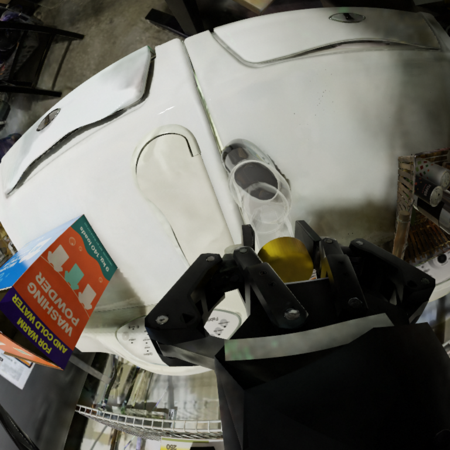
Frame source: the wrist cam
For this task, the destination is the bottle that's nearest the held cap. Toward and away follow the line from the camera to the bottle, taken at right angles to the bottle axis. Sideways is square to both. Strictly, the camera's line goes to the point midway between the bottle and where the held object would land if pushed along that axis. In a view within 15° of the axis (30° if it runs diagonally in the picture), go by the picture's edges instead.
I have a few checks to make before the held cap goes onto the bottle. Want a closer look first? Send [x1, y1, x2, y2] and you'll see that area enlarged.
[230, 200, 330, 300]
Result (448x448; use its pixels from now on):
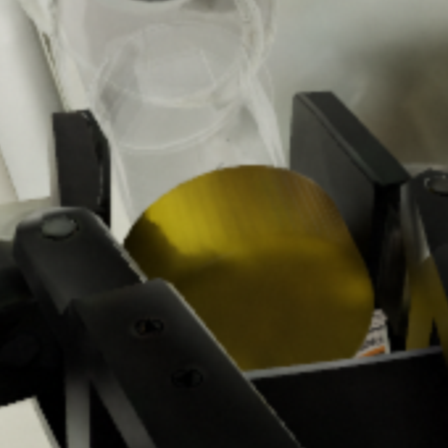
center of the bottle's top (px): (198, 165)
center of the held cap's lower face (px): (231, 261)
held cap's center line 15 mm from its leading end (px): (255, 329)
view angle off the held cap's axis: 42.1°
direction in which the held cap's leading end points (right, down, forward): [-0.02, -0.51, 0.86]
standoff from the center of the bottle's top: 17.4 mm
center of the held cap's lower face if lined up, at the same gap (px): (219, 229)
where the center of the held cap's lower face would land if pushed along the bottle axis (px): (210, 195)
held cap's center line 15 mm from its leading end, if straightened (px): (252, 327)

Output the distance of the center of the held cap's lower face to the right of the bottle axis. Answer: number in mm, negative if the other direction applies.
+0.3

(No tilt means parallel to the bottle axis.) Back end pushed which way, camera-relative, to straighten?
Toward the camera.

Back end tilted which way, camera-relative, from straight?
Away from the camera.

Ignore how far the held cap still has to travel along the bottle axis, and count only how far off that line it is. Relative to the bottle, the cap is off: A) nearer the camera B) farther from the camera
B

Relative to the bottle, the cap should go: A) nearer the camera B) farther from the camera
A
